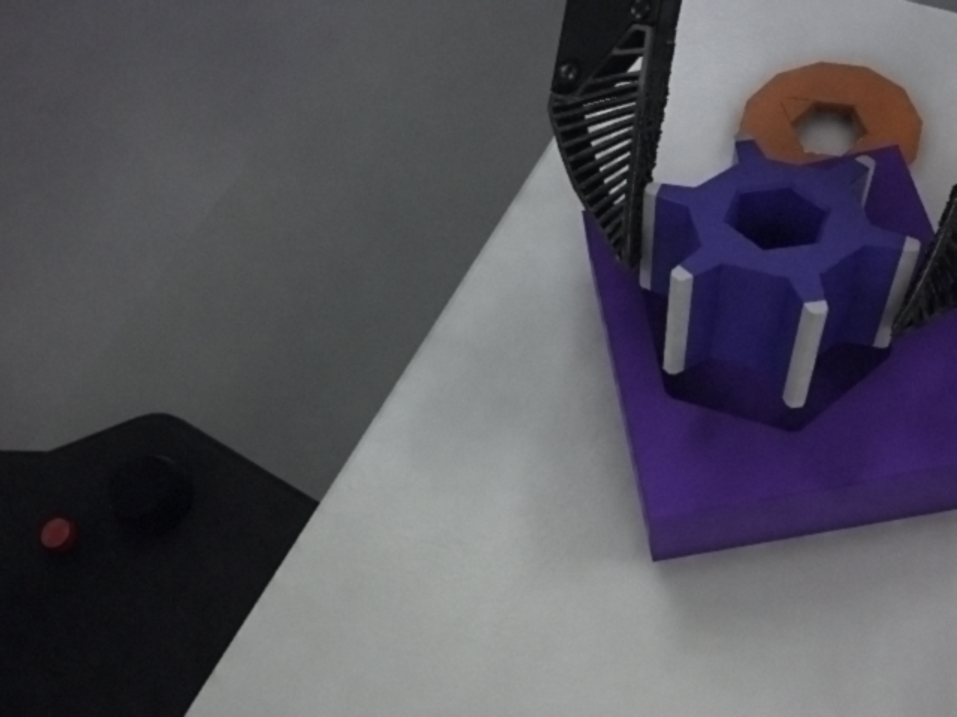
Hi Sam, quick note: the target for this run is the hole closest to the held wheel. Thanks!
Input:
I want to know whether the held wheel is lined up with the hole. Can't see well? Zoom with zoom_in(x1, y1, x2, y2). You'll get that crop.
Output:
zoom_in(517, 80, 957, 520)
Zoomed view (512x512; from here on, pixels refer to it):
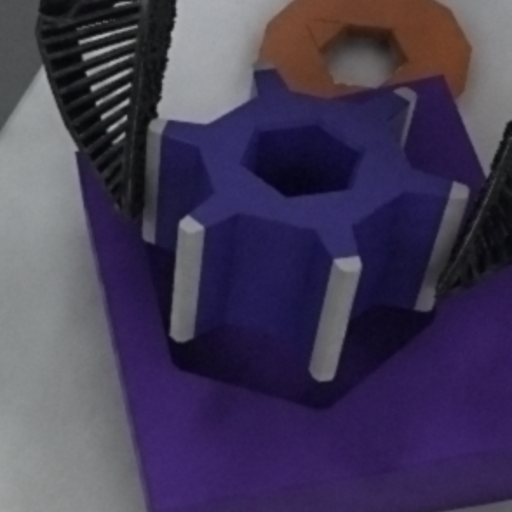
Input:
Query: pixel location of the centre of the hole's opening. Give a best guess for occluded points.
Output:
x=285, y=278
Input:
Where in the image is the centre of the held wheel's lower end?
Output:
x=282, y=269
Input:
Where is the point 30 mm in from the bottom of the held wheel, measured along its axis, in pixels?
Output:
x=298, y=178
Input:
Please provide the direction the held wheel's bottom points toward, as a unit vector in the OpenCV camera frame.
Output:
[0.08, 0.65, 0.75]
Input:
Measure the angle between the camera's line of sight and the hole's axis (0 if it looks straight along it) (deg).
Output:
29°
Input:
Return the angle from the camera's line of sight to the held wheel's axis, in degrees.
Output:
44°
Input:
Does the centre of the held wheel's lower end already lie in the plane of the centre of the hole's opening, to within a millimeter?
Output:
no
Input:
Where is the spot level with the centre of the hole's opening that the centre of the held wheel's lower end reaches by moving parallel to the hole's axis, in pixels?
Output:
x=279, y=296
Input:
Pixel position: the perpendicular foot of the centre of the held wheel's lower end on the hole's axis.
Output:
x=288, y=250
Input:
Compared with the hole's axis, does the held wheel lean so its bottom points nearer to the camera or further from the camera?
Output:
nearer
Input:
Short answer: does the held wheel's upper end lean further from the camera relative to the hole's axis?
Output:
yes
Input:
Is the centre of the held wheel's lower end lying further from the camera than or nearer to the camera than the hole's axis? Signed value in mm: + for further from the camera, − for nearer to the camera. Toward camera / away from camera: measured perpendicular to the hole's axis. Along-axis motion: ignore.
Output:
-5.5
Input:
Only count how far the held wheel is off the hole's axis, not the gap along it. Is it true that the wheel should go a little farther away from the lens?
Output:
Yes
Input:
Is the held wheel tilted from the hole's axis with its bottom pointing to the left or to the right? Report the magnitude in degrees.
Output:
left, 2°
